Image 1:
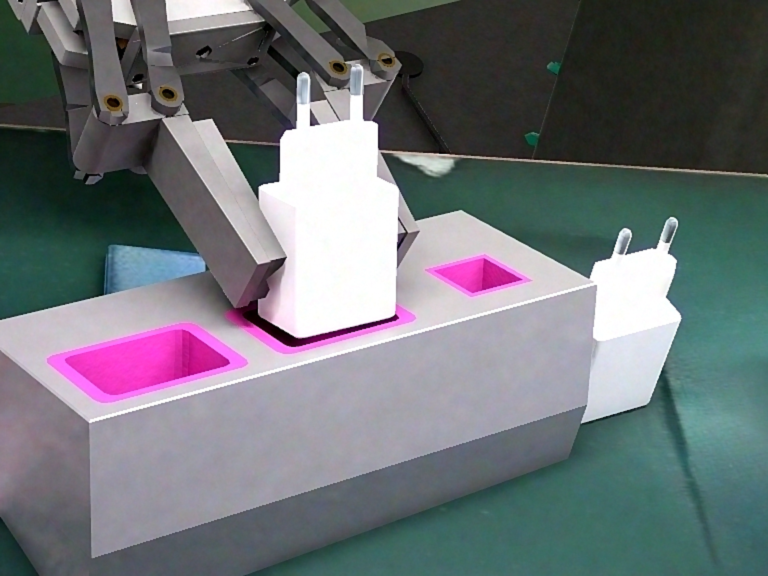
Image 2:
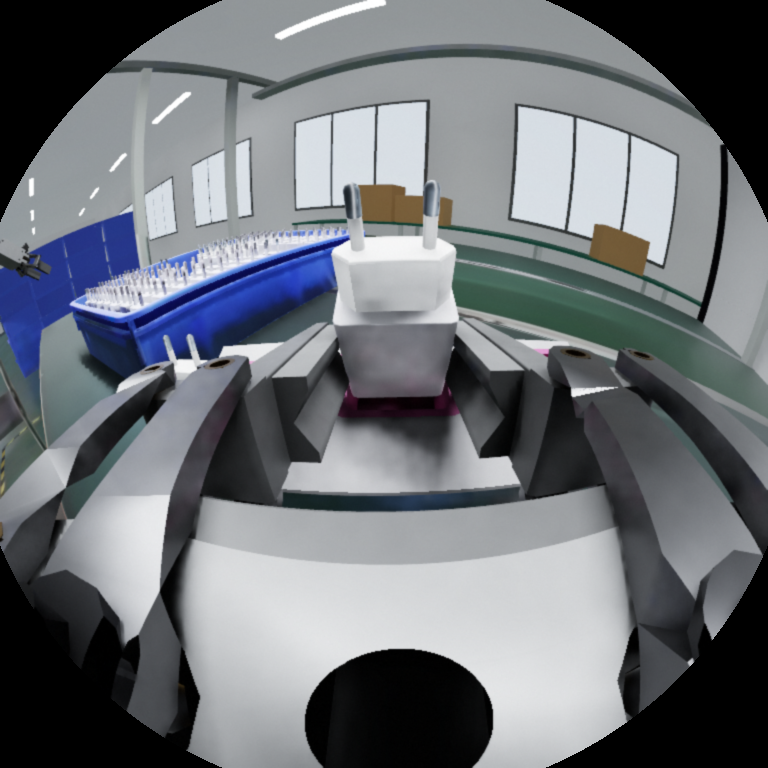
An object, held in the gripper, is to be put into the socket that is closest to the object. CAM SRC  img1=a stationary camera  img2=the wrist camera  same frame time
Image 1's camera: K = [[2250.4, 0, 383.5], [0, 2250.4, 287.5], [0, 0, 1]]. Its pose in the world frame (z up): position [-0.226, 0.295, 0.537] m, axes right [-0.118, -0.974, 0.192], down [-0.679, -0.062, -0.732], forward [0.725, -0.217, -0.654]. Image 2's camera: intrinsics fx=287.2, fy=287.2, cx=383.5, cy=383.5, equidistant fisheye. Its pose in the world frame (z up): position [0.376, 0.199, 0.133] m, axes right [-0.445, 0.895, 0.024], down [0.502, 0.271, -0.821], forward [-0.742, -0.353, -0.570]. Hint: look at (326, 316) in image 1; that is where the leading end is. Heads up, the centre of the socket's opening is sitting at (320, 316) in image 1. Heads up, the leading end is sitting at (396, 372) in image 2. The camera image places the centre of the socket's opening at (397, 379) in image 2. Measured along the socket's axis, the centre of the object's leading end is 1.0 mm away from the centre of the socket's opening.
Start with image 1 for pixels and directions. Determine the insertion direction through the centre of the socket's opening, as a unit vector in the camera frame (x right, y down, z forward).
[-0.04, 0.91, 0.41]
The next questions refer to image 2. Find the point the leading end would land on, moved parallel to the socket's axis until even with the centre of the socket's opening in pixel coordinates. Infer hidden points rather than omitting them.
(396, 374)
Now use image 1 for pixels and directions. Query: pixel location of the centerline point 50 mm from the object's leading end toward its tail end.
(329, 163)
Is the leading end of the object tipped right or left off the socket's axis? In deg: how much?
right, 0.7°
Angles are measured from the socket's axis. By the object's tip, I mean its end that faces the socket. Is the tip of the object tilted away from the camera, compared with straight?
No
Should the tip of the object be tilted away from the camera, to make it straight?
Yes
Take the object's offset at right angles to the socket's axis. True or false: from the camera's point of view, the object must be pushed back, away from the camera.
True
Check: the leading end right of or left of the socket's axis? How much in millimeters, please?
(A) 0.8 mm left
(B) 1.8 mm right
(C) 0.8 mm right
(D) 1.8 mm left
B
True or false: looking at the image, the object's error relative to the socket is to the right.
True
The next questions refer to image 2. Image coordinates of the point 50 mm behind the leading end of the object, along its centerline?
(394, 276)
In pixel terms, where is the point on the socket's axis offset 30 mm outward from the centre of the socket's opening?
(398, 327)
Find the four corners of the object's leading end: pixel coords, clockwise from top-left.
(355, 351), (437, 349), (443, 397), (351, 398)
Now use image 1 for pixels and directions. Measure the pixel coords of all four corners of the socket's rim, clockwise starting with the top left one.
(238, 313), (349, 285), (403, 318), (290, 348)
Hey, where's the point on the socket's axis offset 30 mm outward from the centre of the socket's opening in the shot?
(323, 227)
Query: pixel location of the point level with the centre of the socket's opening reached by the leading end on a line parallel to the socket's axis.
(326, 319)
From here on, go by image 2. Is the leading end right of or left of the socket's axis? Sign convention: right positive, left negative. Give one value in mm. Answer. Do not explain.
-0.4
